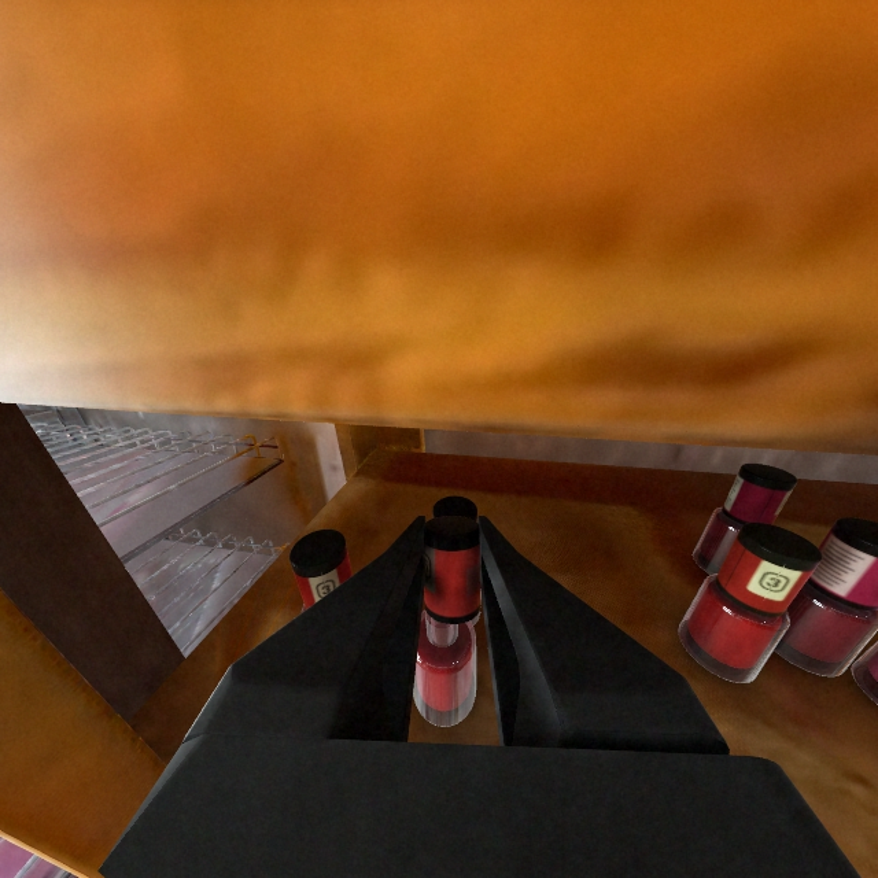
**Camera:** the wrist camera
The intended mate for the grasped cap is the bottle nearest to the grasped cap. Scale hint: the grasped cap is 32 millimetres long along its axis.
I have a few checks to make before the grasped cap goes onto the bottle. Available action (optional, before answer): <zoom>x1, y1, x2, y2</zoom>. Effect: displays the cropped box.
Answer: <zoom>390, 500, 580, 690</zoom>
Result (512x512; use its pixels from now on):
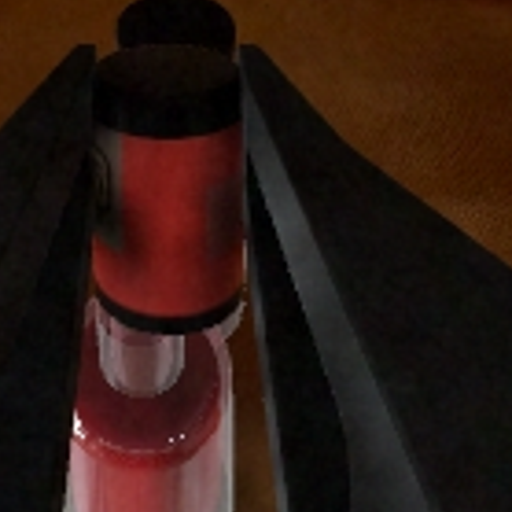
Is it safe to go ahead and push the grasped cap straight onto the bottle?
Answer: No. Tilt the grasped cap's top 20.6° to the near side, pivoting on its lower end. Shift the grasped cap 4 mm left. Then guide it straight on.
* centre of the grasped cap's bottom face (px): (168, 282)
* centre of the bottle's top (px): (140, 302)
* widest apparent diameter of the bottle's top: 89 px
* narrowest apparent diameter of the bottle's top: 84 px
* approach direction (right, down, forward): [0.03, 0.91, 0.41]
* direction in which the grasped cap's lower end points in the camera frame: [0.01, 1.00, 0.06]
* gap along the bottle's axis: 4 mm
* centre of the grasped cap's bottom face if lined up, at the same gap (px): (139, 282)
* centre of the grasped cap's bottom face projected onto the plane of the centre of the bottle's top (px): (168, 302)
